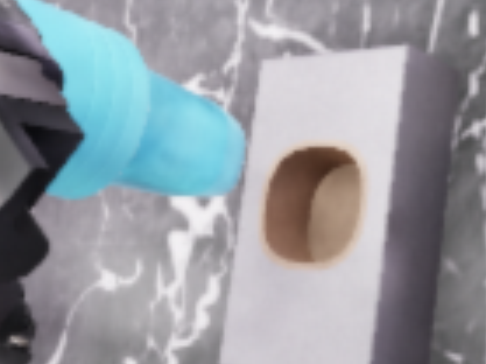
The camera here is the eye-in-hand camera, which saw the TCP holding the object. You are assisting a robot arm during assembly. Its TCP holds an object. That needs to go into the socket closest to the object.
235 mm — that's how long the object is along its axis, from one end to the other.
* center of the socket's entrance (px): (311, 204)
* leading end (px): (220, 159)
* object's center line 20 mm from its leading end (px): (151, 135)
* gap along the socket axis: 26.6 mm

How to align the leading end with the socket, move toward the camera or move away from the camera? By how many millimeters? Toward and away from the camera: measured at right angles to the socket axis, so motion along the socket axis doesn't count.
4.2 mm toward

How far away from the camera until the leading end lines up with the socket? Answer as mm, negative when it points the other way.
-4.2
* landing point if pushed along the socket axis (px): (301, 187)
